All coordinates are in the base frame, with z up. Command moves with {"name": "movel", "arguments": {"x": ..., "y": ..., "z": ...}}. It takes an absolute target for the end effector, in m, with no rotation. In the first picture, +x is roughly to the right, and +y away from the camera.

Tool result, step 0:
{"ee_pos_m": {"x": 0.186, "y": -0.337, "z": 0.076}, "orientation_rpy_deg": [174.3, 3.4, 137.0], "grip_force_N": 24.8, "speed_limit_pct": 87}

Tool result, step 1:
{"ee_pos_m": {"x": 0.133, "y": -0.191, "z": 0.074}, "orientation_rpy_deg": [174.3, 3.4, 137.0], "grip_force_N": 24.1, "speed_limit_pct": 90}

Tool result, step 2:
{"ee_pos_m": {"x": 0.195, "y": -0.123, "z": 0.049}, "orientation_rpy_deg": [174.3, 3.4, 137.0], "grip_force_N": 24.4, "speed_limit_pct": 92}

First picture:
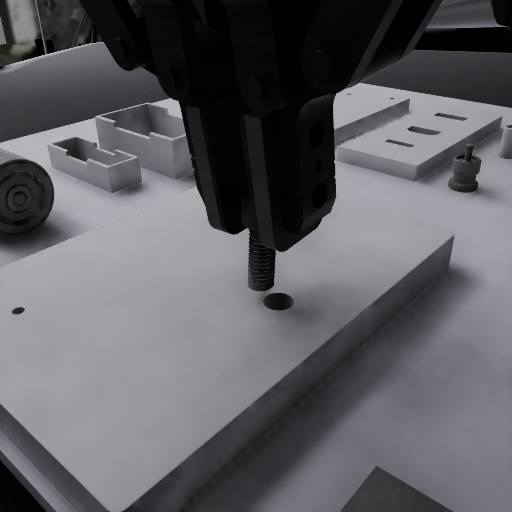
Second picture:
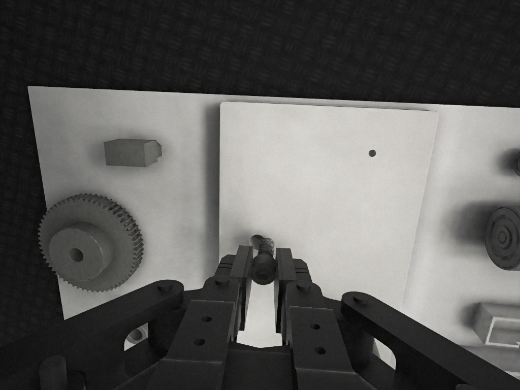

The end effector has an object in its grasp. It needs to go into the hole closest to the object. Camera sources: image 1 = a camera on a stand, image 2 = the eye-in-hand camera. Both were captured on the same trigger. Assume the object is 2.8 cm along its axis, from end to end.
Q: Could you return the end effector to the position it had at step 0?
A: {"name": "movel", "arguments": {"x": 0.186, "y": -0.337, "z": 0.076}}

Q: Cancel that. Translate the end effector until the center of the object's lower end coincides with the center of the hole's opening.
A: {"name": "movel", "arguments": {"x": 0.200, "y": -0.126, "z": 0.045}}

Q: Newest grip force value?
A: 24.4 N
